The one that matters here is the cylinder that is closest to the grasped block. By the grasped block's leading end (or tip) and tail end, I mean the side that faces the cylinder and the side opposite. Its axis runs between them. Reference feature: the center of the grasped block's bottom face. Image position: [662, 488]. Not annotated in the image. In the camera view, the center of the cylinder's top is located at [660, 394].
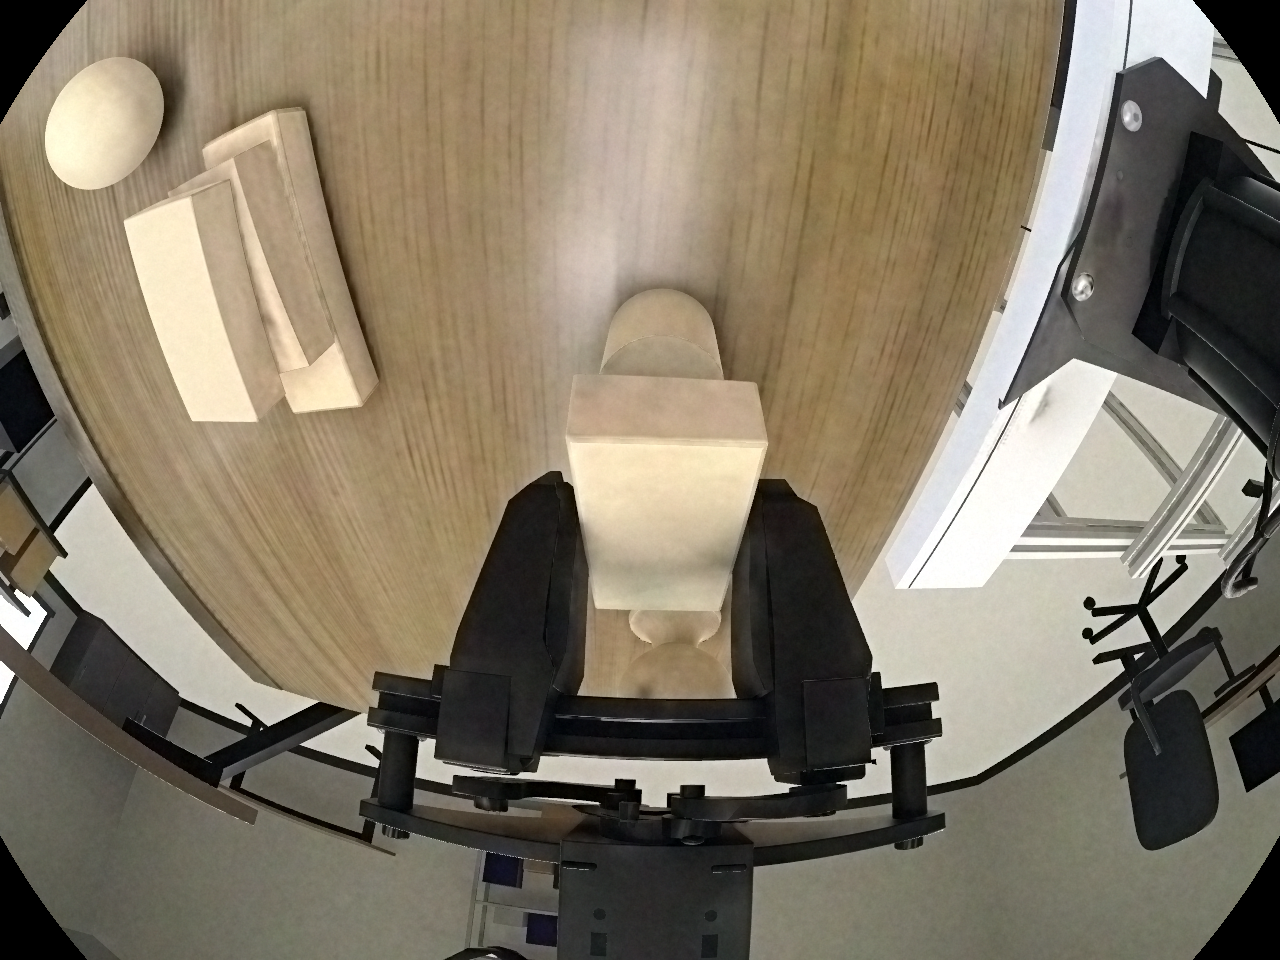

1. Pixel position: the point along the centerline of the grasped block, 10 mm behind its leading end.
[661, 529]

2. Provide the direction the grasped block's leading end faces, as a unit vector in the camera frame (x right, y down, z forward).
[0.03, -0.79, 0.62]

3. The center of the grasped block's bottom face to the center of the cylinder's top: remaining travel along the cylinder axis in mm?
20.1 mm

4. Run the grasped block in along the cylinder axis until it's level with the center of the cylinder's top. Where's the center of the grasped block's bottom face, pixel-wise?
[662, 431]

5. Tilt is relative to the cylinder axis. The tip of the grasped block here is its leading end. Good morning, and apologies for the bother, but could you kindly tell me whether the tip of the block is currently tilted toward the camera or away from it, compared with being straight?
Toward

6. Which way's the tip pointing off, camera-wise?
Toward the camera.

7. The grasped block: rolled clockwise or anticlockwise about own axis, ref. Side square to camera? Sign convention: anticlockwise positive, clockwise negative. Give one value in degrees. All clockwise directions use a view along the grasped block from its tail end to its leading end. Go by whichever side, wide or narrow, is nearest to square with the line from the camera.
-1.1

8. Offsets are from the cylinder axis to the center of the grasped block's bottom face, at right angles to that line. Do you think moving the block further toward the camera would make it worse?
No

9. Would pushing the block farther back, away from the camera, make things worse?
Yes

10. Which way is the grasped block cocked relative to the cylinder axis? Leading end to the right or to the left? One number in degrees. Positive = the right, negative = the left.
0.3
